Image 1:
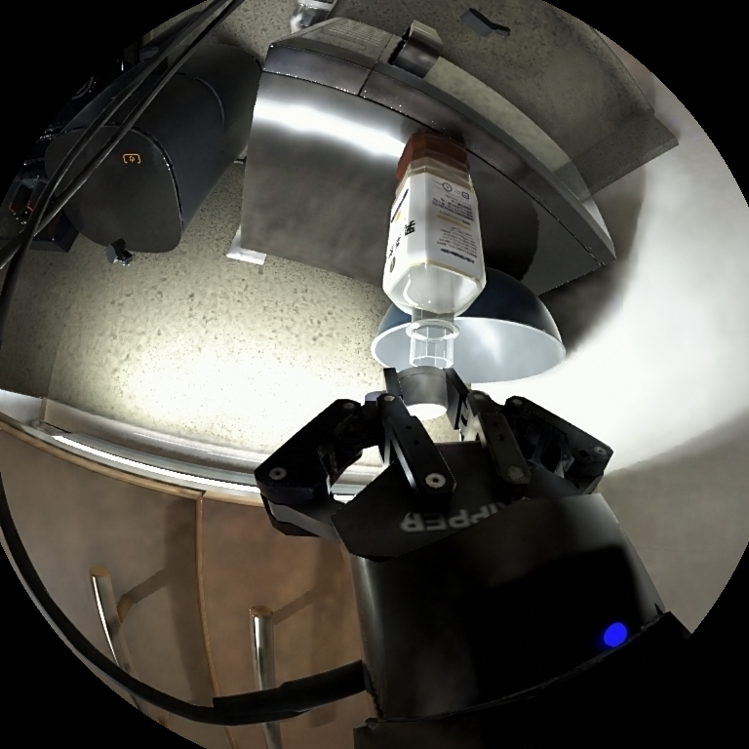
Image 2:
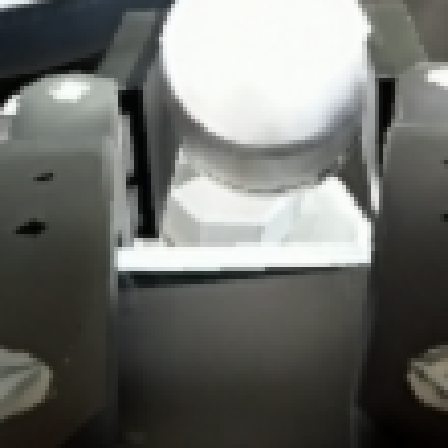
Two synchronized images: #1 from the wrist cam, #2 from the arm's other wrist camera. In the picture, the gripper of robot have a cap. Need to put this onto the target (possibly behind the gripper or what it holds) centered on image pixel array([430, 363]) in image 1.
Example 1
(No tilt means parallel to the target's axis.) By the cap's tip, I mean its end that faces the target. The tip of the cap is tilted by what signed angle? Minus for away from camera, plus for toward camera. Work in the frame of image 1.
-11.8°
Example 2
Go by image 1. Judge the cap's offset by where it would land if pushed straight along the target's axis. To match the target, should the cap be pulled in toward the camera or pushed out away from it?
Pulled in
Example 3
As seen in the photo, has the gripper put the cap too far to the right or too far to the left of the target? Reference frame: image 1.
It has put it too far to the left.
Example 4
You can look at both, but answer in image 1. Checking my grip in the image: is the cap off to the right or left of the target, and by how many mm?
Left, 6.2 mm
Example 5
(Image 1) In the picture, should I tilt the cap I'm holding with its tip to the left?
No
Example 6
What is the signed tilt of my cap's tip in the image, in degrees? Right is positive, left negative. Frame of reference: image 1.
-8.7°
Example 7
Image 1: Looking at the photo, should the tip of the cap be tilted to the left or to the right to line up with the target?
To the right.
